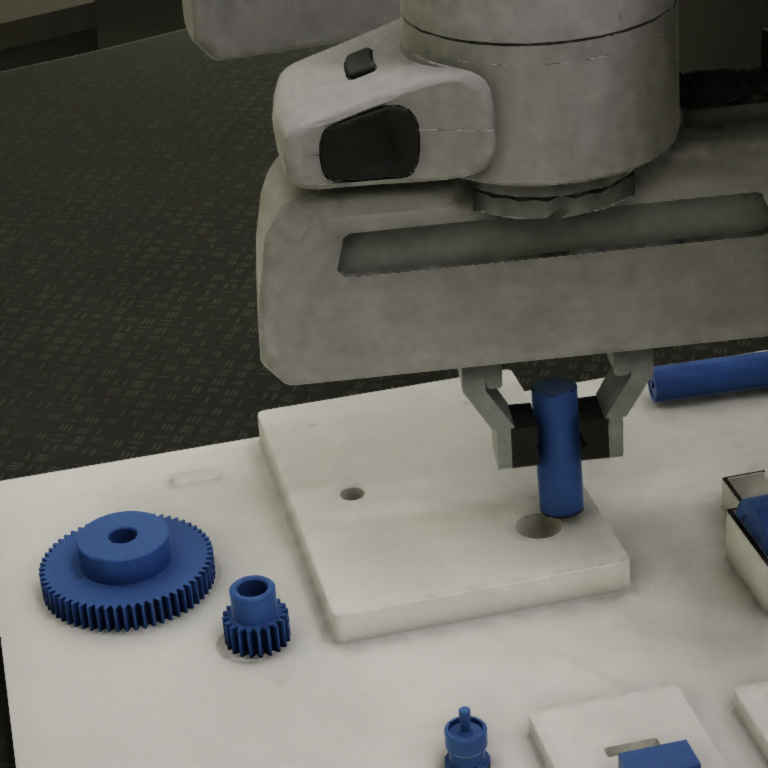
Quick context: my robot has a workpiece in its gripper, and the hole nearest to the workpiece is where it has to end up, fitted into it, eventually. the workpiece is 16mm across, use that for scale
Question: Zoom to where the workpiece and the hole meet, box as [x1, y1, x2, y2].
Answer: [430, 390, 660, 620]
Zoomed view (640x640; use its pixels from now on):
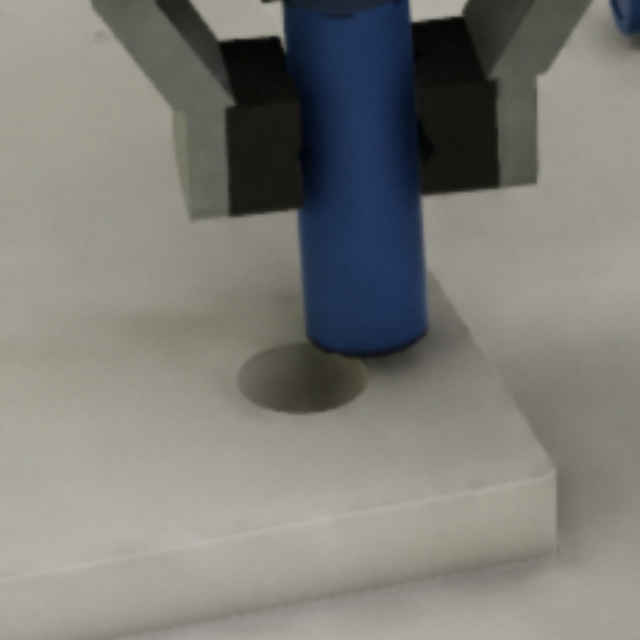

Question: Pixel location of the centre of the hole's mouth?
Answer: [302, 377]

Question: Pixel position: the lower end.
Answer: [367, 331]

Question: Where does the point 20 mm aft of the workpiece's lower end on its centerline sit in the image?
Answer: [358, 192]

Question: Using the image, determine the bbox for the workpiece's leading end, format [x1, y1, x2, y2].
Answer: [305, 302, 429, 360]

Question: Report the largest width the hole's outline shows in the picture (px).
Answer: 131

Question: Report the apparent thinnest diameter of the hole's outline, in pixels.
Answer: 70

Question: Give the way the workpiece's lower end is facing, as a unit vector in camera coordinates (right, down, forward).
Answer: [0.09, 0.91, 0.40]

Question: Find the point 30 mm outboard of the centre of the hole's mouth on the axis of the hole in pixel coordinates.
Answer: [295, 174]

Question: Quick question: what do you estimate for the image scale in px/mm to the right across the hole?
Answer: 7.8

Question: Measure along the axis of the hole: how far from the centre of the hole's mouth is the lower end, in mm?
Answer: 2 mm

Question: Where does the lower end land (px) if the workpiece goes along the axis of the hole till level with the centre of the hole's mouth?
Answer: [367, 341]

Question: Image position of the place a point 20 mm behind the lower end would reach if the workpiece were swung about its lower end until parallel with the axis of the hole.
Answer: [363, 197]

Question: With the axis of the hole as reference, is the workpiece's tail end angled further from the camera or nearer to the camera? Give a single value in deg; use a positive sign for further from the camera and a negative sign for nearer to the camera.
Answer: +4

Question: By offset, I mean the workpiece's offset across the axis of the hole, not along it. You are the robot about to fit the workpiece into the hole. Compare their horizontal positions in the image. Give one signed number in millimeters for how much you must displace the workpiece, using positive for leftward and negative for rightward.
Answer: +8 mm

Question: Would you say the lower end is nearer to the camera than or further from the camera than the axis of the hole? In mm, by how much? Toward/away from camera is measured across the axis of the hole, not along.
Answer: 8 mm further

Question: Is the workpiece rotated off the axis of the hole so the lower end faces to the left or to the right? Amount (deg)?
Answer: 2 degrees right

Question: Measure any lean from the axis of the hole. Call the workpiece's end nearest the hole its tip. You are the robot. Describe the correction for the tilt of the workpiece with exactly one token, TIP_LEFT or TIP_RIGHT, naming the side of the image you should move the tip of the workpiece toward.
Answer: TIP_LEFT
